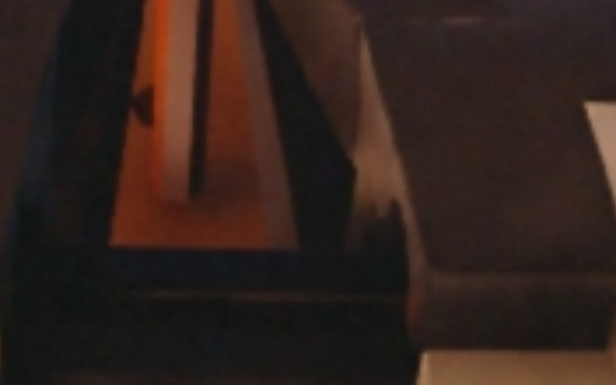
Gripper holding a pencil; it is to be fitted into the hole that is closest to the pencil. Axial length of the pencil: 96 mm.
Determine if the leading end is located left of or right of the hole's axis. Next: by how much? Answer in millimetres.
4.6 mm right
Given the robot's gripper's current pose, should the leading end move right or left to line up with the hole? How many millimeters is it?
4.6 mm left
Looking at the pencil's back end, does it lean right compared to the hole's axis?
no
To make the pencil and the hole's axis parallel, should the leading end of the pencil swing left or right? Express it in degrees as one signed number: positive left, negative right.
8.6
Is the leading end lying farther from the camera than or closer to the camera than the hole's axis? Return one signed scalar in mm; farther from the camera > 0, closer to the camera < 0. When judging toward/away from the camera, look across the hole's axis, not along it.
-16.7
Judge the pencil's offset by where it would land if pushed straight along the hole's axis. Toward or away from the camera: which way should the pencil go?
Away from the camera
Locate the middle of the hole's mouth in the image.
x=162, y=108
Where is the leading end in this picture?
x=177, y=186
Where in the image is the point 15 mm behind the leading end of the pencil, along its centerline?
x=182, y=100
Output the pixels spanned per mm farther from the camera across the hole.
4.6
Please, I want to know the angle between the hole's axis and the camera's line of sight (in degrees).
48.8
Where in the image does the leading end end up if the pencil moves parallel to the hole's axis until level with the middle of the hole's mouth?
x=174, y=197
